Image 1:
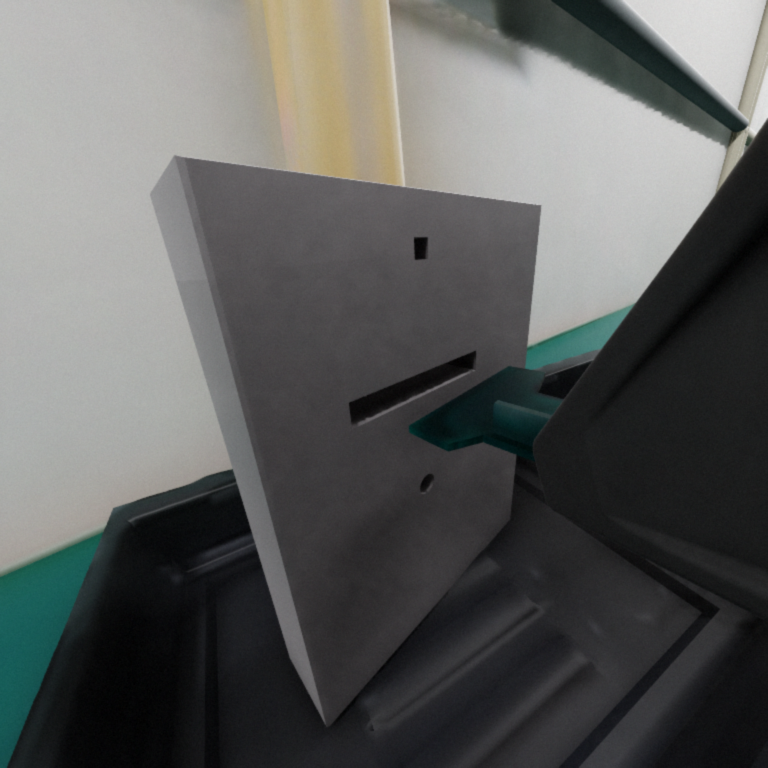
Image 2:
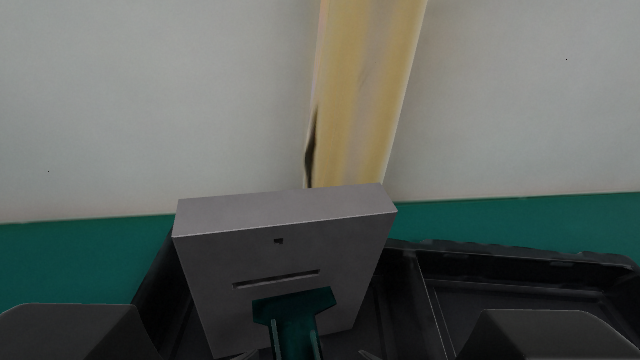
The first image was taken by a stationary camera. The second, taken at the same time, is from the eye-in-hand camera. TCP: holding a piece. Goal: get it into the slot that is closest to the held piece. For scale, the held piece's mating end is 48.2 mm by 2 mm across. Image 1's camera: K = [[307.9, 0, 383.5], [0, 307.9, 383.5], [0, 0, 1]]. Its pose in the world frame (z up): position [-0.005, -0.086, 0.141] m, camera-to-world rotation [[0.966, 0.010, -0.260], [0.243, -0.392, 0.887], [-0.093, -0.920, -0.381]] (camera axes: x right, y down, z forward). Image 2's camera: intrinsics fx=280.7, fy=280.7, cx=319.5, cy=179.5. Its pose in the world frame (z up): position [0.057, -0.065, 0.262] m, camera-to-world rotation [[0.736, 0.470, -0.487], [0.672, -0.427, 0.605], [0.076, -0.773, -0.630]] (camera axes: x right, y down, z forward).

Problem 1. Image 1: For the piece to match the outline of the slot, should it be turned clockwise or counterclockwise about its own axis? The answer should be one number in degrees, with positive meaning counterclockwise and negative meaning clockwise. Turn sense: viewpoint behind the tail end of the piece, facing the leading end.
-3

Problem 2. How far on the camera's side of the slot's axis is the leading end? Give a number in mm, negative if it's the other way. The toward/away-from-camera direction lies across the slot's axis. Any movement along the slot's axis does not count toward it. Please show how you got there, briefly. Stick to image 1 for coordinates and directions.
Image 1: leading end at (464, 393), slot at (424, 383)
Image 2: leading end at (291, 292), slot at (277, 279)
Let g be the gap along the axis, d the offset away from image 1's camera, and s the offset downward in image 1
s ≈ -0.3 mm
In image 1 it looks 11.7 mm out along the axis: 0.79 g + 0.61 d = 11.7
In image 2 it looks 7.1 mm across the axis (right is positive): 0.84 d - 0.54 s = 7.1
Solving: g = 8.4 mm, d = 8.3 mm
Answer: -8.3

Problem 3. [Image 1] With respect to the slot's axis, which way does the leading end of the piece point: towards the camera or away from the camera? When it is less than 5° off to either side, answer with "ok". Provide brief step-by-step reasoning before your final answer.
Leading end at (464, 393)
20 mm back along its center line: (535, 415)
If it were straight, that would be at (535, 414)
The difference has a component of 0.5 px away from the camera
At about 1.46 px/mm, that's 0.5 / 1.46 = 0.3 mm
Its tail end leans asin(0.3 / 20) = 1° that way, so its leading end points towards the camera
Answer: ok

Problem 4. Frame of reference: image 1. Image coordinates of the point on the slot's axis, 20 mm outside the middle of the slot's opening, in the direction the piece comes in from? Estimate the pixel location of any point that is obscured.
(487, 401)

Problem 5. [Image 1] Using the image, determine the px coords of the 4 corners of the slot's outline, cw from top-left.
(348, 402), (476, 350), (475, 370), (352, 429)

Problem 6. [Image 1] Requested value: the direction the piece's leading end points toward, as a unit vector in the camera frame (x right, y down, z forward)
[-0.68, -0.24, 0.69]

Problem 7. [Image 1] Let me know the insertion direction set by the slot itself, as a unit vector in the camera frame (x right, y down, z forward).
[-0.67, -0.22, 0.71]

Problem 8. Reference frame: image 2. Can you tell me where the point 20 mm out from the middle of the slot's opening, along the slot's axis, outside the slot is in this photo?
(282, 310)

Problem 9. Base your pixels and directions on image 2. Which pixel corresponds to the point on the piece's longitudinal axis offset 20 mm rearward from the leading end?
(298, 326)

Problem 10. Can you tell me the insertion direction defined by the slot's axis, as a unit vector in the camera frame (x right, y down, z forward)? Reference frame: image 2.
[-0.24, -0.63, 0.74]

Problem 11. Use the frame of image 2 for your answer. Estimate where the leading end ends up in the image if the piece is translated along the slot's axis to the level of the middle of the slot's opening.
(289, 280)

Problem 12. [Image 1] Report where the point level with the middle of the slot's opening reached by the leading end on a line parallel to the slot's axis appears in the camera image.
(440, 387)
